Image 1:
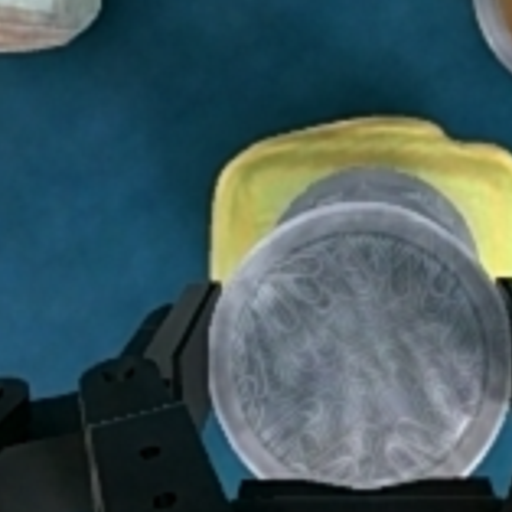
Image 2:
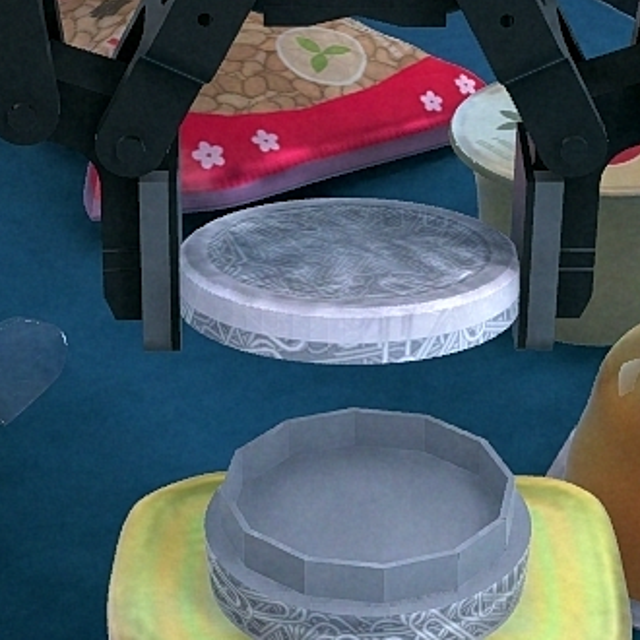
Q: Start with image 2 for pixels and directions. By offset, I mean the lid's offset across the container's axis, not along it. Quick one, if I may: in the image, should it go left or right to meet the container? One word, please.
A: right

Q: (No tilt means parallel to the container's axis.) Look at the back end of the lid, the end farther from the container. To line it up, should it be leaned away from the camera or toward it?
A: Toward it

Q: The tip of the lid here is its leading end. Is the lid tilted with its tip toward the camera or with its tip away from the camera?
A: It's tilted 8° with its tip toward the camera.

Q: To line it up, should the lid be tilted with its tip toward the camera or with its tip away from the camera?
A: Tilt it 8° with its tip away from the camera.
